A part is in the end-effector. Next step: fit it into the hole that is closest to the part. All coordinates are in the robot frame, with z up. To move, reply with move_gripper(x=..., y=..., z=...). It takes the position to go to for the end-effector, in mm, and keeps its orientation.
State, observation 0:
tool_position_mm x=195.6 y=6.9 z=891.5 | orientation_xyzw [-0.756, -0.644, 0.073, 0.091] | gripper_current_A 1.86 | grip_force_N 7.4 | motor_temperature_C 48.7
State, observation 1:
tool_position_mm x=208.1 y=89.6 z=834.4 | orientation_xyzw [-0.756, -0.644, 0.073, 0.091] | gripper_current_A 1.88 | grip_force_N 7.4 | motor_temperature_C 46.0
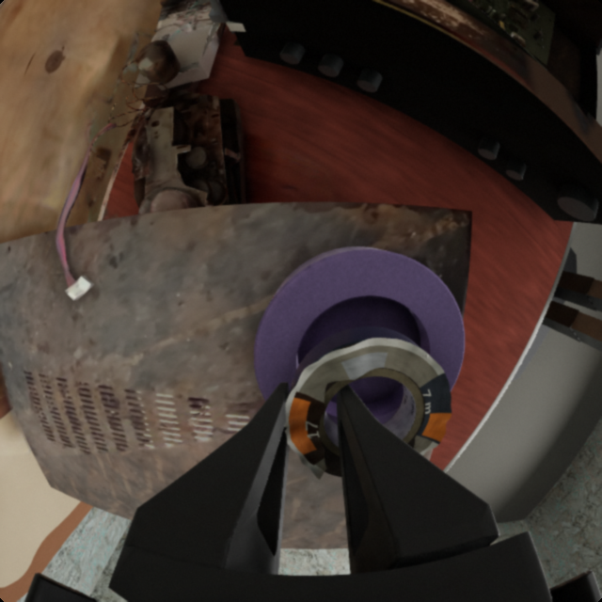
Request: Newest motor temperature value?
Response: 46.0 C
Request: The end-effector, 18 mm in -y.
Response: move_gripper(x=208.1, y=71.6, z=834.4)
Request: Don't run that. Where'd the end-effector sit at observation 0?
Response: x=195.6 y=6.9 z=891.5
